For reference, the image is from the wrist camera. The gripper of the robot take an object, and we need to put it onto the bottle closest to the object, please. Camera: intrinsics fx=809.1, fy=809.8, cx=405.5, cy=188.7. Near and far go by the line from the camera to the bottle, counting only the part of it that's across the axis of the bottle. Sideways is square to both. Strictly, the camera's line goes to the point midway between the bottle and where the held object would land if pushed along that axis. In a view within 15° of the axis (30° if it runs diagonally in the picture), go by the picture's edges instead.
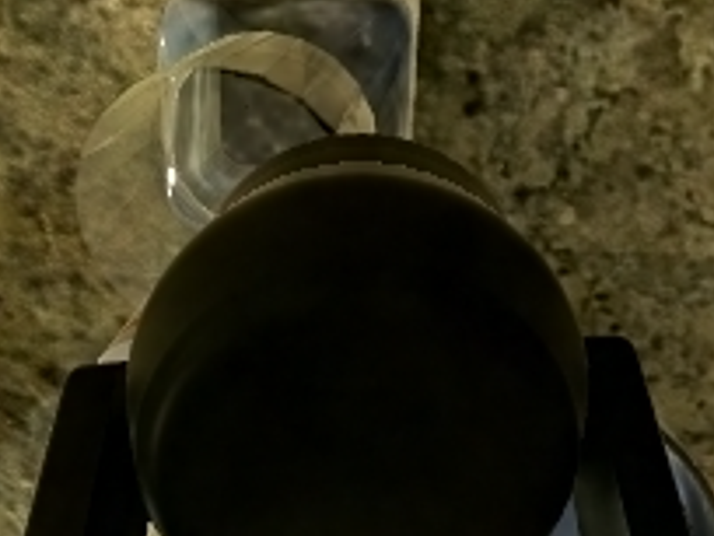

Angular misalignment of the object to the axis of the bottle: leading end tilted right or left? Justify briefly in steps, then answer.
Leading end at [361, 288]
30 mm back along its center line: [360, 404]
If it were straight, that would be at [340, 403]
The difference has a component of 18.9 px right
At about 8.77 px/mm, that's 18.9 / 8.77 = 2.2 mm
Its rear end leans asin(2.2 / 30) = 4° that way, so its leading end points left
Answer: left

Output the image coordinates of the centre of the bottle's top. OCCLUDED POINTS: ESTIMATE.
[216, 211]

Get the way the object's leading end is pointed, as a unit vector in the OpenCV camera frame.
[-0.05, -0.32, 0.95]

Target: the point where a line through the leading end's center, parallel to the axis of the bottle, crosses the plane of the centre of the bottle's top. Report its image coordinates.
[364, 272]

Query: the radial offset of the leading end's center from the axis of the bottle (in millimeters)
24.5 mm
